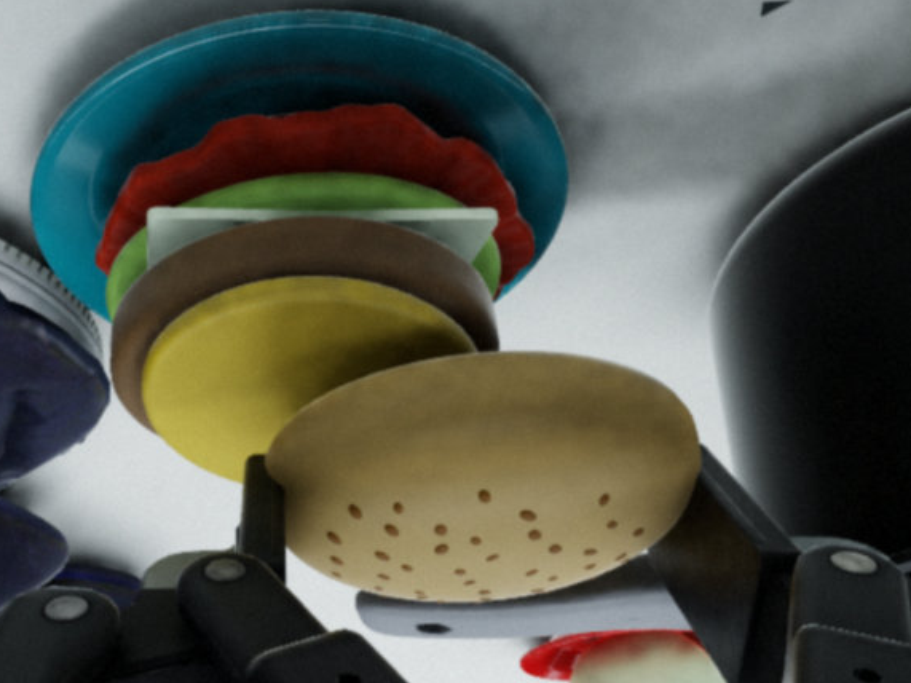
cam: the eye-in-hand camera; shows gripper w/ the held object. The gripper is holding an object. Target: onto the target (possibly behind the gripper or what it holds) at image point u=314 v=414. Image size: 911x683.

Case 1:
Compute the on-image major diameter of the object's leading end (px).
426 px
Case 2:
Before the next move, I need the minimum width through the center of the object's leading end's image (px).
181 px
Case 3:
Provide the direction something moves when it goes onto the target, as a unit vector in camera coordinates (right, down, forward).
[-0.03, -0.90, 0.43]
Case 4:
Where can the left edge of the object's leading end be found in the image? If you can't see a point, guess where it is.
(267, 470)
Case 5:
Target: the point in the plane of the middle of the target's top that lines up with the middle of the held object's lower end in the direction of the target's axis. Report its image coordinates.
(462, 385)
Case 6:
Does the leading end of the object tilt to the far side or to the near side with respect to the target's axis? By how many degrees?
0°
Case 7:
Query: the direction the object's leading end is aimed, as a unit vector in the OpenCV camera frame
[-0.02, -0.90, 0.44]
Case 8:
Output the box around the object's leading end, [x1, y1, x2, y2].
[265, 345, 689, 530]
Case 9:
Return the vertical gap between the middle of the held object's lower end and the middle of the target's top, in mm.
12.8 mm
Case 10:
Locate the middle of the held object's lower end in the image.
(470, 454)
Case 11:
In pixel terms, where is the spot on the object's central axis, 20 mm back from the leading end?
(484, 571)
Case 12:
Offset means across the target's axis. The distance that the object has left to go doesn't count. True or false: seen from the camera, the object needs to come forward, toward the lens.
False
